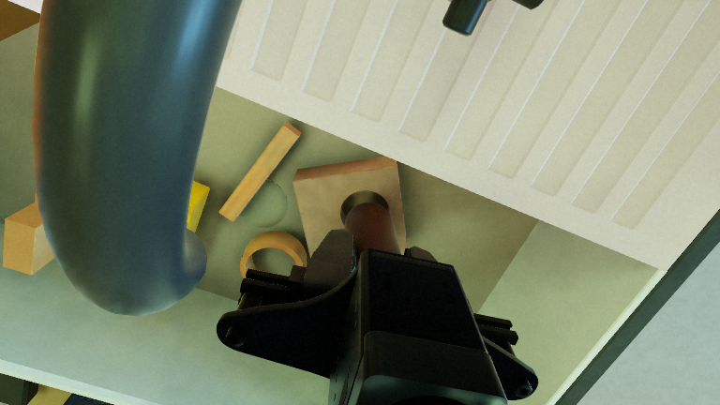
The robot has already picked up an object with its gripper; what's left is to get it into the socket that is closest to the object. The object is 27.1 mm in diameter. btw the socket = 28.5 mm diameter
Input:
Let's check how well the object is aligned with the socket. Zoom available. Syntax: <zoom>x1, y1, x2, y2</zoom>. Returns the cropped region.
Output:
<zoom>300, 150, 410, 260</zoom>
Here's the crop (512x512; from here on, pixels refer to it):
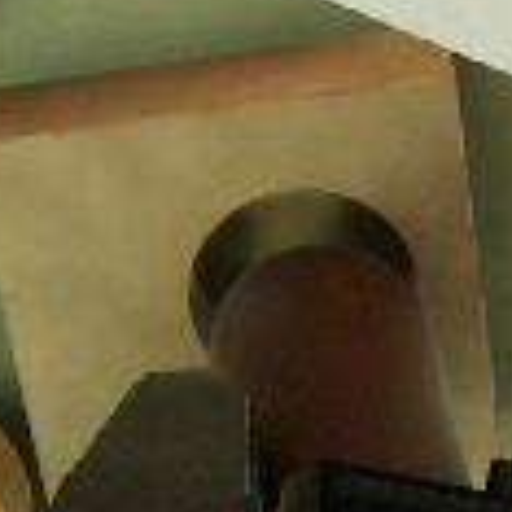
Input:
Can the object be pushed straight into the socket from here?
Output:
No. Swing the object's tail end 6° to the far side, pivoting on its leading end. Move the object 1.9 mm left and 4.5 mm to the near side. Then push it straight in.
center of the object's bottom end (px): (321, 348)
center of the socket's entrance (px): (303, 296)
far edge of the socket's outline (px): (306, 398)
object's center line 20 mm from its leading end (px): (327, 410)
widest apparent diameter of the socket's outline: 231 px
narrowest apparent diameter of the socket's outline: 208 px
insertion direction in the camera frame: [0.00, -0.40, 0.92]
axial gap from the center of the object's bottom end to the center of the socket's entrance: 5.5 mm
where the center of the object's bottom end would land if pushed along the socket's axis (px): (320, 328)
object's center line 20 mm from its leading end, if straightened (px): (324, 428)
